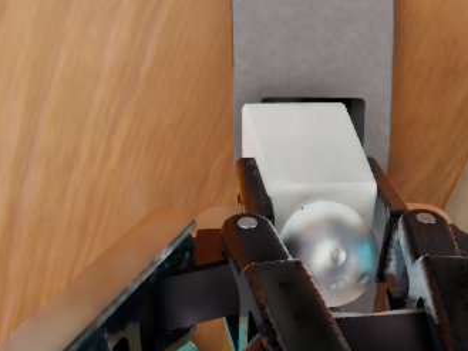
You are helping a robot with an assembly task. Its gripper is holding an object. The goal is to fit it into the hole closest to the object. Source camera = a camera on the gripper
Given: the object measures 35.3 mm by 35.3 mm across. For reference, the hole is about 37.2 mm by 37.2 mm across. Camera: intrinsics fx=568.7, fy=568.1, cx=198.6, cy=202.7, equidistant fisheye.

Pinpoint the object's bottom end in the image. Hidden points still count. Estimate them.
(292, 149)
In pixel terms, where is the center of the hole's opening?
(312, 148)
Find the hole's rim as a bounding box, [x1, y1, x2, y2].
[260, 97, 365, 197]
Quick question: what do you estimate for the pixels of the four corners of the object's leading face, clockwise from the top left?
(242, 102), (344, 101), (337, 193), (242, 195)
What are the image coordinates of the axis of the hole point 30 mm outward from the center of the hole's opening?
(323, 172)
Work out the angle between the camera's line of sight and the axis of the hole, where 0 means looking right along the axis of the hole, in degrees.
15°
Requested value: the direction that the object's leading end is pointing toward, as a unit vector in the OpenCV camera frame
[0.01, -0.48, 0.88]
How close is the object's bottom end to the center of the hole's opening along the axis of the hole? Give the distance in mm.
4.3 mm
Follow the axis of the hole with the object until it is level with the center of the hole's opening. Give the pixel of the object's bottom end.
(291, 146)
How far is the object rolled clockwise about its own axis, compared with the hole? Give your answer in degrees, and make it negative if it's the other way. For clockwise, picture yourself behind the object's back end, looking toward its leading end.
0
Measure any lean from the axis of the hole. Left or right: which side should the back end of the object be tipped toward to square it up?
Left
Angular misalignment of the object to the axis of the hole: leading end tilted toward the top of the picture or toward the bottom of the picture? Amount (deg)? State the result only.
up, 9°
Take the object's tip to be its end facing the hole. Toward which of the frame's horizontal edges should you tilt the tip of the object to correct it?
Toward the bottom edge
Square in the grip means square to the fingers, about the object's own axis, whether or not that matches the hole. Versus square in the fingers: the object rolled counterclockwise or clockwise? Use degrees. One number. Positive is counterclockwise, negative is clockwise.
1
